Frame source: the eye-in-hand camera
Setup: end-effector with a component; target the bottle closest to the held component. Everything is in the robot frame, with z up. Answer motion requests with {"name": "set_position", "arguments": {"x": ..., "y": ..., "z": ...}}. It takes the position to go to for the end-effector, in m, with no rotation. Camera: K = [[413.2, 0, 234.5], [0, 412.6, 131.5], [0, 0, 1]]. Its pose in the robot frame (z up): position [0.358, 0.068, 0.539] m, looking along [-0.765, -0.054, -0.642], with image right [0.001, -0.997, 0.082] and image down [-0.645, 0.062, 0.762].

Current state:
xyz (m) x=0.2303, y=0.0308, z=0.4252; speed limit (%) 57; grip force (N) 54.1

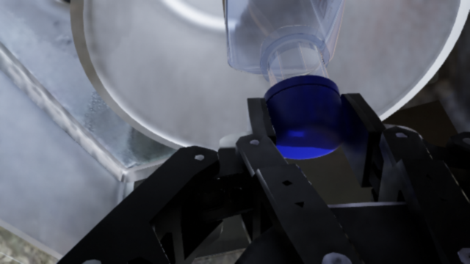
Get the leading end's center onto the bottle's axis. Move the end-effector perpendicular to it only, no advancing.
{"name": "set_position", "arguments": {"x": 0.2279, "y": 0.0284, "z": 0.4252}}
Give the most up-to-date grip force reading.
54.1 N
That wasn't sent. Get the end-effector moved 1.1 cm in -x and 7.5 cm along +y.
{"name": "set_position", "arguments": {"x": 0.2193, "y": 0.1058, "z": 0.4252}}
